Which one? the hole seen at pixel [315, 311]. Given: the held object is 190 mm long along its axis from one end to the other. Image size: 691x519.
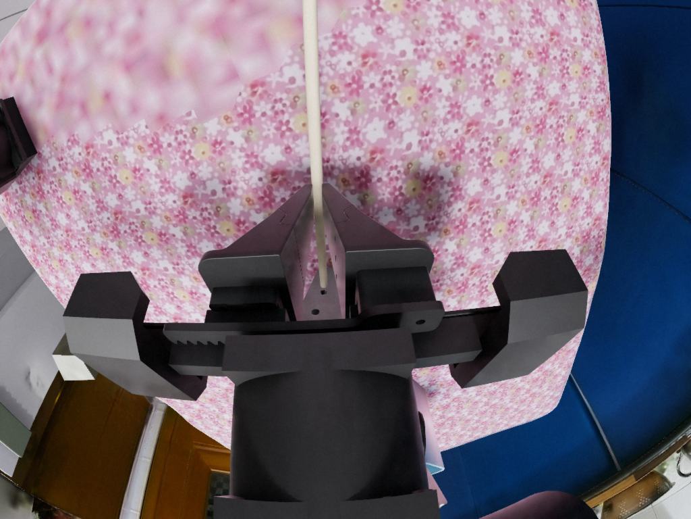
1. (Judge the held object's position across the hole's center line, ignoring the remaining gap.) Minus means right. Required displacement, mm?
7.2 mm
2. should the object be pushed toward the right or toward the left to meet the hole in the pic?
toward the left
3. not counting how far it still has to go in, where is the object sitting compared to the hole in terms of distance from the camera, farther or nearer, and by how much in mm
farther, 1.7 mm
